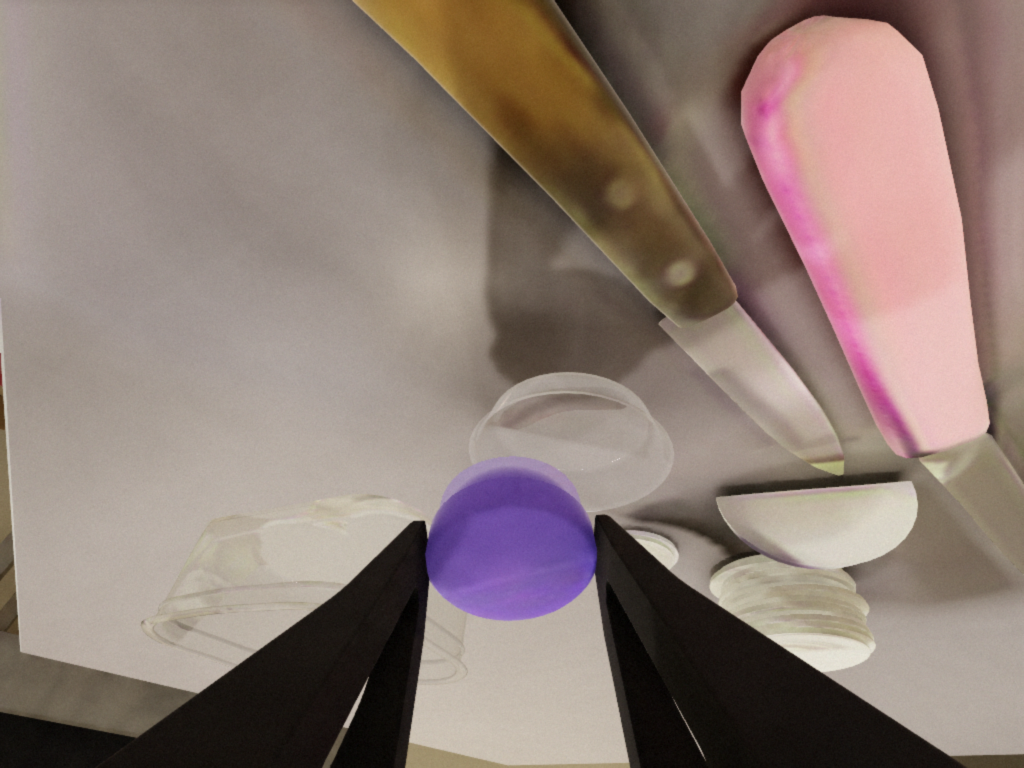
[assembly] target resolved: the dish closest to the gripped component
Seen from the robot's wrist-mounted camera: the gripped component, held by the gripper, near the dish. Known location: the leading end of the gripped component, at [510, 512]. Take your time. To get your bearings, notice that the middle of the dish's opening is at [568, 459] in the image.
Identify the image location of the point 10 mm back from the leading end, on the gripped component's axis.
[511, 540]
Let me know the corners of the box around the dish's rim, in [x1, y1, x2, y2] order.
[474, 395, 666, 508]
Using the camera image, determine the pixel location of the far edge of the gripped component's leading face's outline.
[511, 561]
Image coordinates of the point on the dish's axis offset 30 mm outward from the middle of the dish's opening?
[565, 556]
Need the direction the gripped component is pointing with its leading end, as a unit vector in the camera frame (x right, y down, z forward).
[-0.02, -0.47, 0.88]
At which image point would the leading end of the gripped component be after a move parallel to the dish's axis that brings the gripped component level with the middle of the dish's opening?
[517, 450]
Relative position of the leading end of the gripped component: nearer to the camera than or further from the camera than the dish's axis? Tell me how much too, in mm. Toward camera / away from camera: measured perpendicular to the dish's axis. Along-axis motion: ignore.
2.2 mm nearer
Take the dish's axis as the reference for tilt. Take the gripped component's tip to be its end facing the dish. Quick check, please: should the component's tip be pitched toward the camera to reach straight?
Yes
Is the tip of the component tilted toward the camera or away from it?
away
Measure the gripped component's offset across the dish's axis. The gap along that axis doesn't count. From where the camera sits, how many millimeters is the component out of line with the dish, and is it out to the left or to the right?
15.1 mm, to the left
